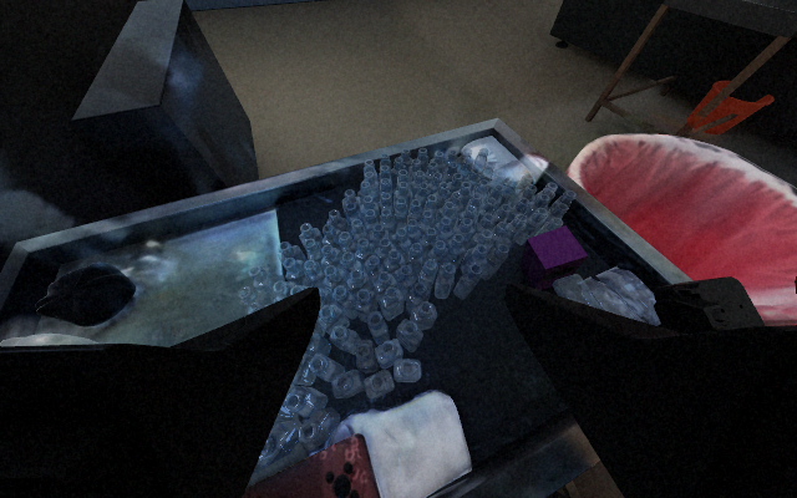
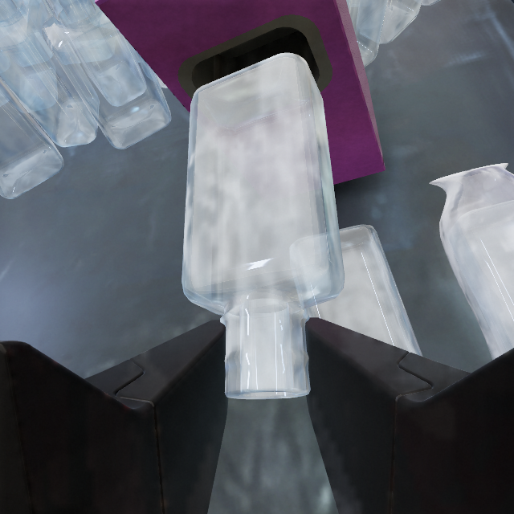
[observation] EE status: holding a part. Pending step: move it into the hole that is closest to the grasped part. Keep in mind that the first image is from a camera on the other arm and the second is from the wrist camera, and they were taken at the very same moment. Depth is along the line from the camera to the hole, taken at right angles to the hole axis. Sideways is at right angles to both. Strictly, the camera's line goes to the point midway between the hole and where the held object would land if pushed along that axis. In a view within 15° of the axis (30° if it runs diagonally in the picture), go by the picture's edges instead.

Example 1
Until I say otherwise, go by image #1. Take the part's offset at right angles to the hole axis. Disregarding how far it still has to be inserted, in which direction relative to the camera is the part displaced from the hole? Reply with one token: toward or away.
toward
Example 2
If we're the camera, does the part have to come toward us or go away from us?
away from us
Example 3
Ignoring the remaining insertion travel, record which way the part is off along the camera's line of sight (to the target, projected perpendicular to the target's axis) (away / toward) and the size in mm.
Toward, 2.2 mm
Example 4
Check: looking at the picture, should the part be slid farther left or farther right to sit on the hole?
Farther left
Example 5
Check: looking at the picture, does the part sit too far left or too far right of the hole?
Too far right
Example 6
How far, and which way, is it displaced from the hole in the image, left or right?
2.1 mm right
